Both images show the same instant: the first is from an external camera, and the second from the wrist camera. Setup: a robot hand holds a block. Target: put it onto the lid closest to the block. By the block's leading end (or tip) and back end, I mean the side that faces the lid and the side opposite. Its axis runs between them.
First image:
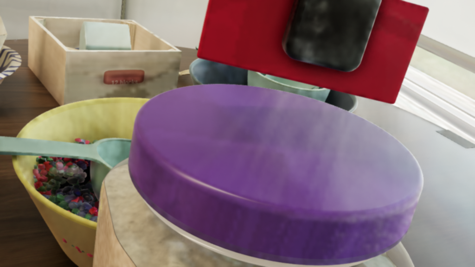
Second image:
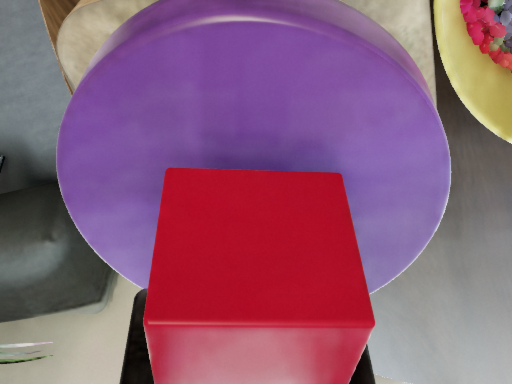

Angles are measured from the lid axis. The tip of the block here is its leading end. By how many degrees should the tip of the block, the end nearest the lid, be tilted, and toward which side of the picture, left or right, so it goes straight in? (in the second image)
4° to the right

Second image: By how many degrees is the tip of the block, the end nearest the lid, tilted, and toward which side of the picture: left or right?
4° to the left

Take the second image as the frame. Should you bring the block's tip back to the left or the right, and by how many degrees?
The right, 4°

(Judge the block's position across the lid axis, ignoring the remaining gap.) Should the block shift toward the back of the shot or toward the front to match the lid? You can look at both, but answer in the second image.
Toward the back

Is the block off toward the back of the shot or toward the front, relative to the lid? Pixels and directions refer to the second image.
Toward the front

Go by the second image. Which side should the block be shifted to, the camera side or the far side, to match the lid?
The far side, 2 mm.

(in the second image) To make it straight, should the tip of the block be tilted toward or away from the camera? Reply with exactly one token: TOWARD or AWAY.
AWAY

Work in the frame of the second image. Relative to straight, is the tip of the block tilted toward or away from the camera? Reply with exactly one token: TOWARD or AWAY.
TOWARD

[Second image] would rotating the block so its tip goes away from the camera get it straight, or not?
yes
